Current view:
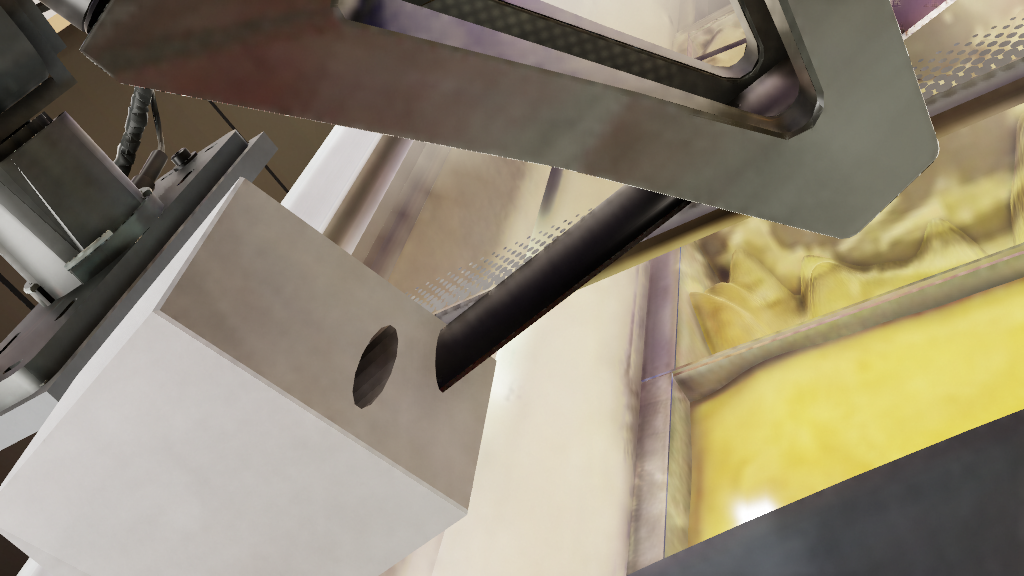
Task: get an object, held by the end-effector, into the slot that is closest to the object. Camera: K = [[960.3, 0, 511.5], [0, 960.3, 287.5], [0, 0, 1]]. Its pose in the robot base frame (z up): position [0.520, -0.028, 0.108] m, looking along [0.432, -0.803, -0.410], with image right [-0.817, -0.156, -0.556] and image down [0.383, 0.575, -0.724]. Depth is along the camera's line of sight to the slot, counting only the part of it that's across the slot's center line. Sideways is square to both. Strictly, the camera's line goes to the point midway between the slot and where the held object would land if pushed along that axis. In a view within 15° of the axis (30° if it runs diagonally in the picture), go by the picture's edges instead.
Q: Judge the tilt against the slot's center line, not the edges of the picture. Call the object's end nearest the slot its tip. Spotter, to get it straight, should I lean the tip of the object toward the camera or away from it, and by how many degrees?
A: Away from the camera, 16°

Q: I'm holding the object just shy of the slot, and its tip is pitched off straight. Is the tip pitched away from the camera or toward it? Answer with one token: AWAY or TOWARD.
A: TOWARD

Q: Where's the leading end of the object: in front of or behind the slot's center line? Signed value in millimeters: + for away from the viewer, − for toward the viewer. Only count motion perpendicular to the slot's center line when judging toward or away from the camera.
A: -8

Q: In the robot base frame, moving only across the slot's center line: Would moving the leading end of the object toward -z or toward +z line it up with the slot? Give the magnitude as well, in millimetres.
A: +z, 2 mm

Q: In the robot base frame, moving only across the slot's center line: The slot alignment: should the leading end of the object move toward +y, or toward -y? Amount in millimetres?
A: -y, 10 mm

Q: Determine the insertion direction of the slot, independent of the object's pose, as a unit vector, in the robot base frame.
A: [0.97, 0.00, -0.25]

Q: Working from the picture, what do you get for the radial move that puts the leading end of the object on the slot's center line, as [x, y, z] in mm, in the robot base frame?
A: [0.6, -9.6, 2.4]

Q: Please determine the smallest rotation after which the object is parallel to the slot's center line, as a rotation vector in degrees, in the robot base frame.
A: [-4, 7, -14]

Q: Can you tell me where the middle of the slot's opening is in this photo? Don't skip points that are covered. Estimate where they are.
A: x=376, y=364

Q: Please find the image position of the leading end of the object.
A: x=443, y=358

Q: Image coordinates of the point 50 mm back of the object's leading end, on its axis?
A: x=754, y=116

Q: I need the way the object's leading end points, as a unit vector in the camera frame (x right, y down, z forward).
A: [-0.76, 0.59, 0.27]

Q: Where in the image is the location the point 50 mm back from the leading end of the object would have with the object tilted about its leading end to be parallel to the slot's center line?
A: x=733, y=114

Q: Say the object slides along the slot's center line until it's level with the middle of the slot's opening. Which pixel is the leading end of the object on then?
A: x=371, y=418
